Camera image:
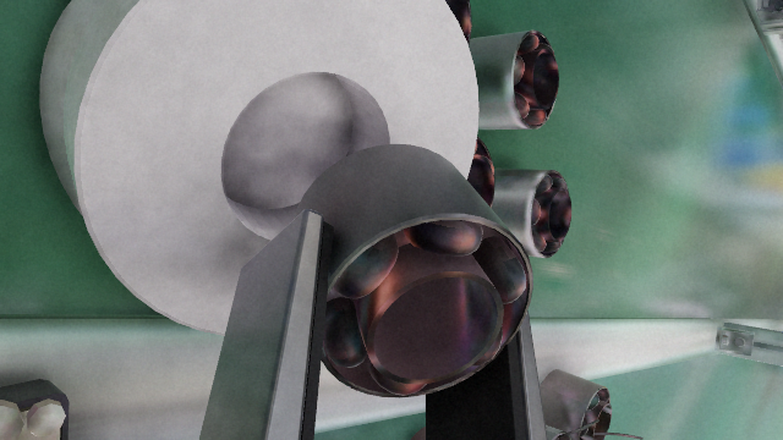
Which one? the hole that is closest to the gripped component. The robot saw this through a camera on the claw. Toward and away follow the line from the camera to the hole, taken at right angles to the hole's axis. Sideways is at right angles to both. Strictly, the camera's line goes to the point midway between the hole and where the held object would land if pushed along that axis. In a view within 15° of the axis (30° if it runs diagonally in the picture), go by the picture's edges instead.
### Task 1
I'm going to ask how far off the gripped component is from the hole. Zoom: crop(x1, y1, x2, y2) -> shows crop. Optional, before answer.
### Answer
crop(140, 20, 560, 440)
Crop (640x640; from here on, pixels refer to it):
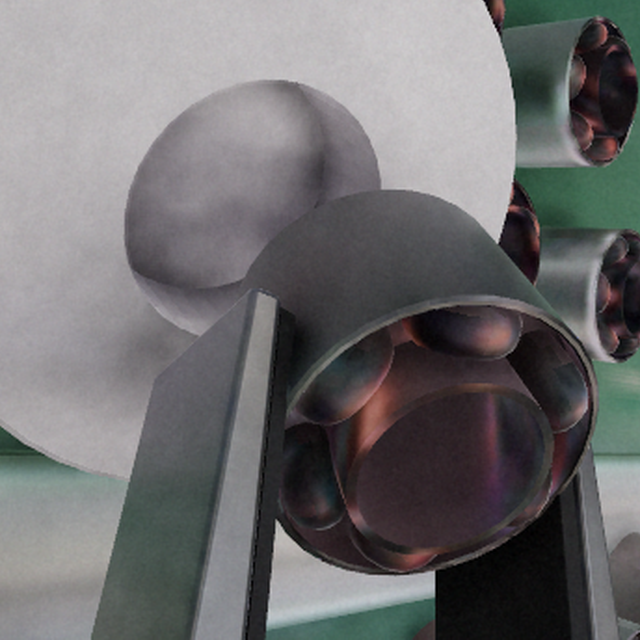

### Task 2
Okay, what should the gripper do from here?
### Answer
Swing the gripped component's back end 12° up in the image and 8° farther from the camera, pivoting on its leading end. Shift the gripped component 0.5 mm up in the image and 13.9 mm closer to the camera. Then slide it straight in.
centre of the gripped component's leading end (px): (373, 320)
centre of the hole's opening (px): (261, 218)
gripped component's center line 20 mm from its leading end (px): (411, 394)
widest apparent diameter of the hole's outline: 277 px
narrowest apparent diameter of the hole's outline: 238 px
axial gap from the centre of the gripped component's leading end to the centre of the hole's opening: 22.2 mm
